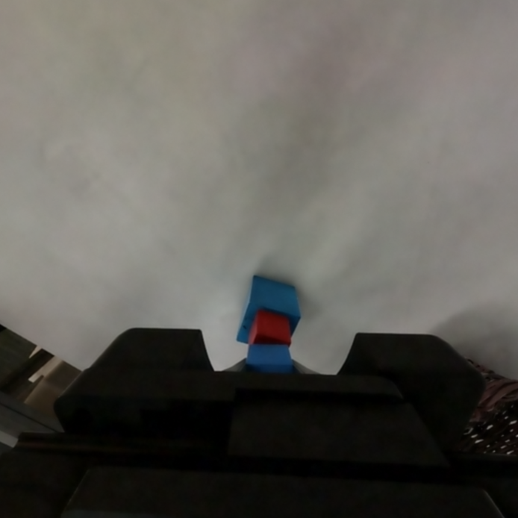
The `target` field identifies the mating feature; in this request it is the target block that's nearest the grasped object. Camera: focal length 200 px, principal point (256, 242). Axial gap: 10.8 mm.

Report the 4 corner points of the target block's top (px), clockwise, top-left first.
(256, 333), (292, 342), (279, 368), (246, 359)
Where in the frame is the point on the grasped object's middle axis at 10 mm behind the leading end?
(268, 371)
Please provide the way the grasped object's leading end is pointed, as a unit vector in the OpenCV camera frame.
[0.05, 0.07, 1.00]
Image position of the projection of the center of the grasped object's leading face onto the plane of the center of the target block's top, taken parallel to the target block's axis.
(268, 351)
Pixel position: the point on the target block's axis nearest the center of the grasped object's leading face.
(268, 363)
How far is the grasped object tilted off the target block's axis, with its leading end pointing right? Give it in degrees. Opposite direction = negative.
-1
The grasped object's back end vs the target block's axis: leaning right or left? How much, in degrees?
right, 1°
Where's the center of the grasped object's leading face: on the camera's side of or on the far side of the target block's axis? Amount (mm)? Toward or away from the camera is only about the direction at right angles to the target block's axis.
0 mm
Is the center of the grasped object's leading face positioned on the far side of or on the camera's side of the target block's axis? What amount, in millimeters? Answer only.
0 mm
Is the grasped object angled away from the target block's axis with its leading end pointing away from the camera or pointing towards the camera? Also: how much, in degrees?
away, 25°
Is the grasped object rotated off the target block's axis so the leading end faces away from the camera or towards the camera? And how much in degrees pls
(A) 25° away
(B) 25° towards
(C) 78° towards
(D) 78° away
A
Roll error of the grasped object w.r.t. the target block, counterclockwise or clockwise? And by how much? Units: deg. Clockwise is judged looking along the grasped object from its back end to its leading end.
counterclockwise, 18°
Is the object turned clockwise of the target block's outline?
No.
